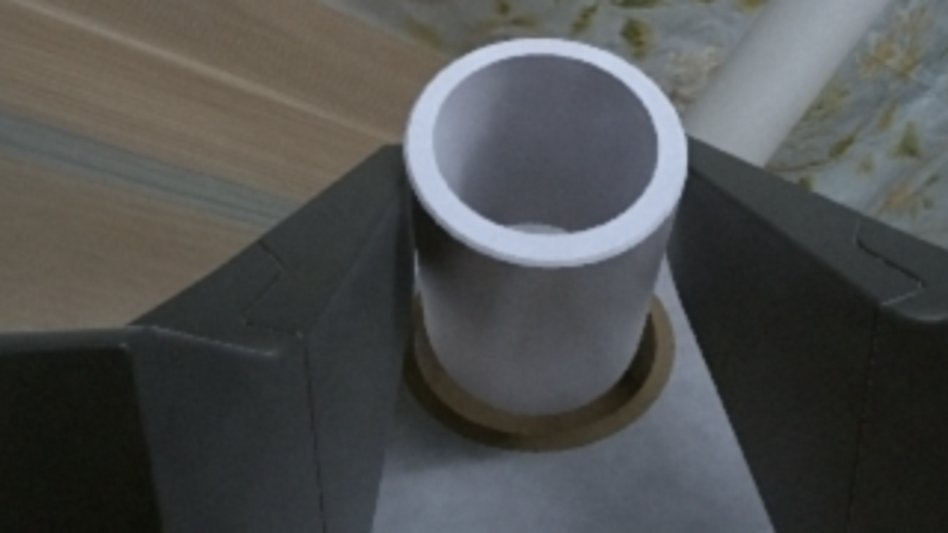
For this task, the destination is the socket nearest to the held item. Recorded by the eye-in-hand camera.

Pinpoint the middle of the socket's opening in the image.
[534, 330]
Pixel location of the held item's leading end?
[533, 300]
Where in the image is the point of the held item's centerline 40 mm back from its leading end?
[544, 138]
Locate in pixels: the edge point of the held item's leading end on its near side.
[534, 416]
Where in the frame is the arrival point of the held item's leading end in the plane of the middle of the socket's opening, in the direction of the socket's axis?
[534, 342]
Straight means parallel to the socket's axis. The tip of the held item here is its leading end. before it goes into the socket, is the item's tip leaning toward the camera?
no
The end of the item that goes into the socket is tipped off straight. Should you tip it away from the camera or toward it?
toward
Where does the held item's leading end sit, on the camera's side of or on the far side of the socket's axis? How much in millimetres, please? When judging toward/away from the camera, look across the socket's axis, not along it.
Camera's side, 2.7 mm
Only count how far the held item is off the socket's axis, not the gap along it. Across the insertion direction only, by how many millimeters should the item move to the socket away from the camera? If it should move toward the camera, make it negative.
+2.7 mm
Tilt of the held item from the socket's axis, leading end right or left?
Left
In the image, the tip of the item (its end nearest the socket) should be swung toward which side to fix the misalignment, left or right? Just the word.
right
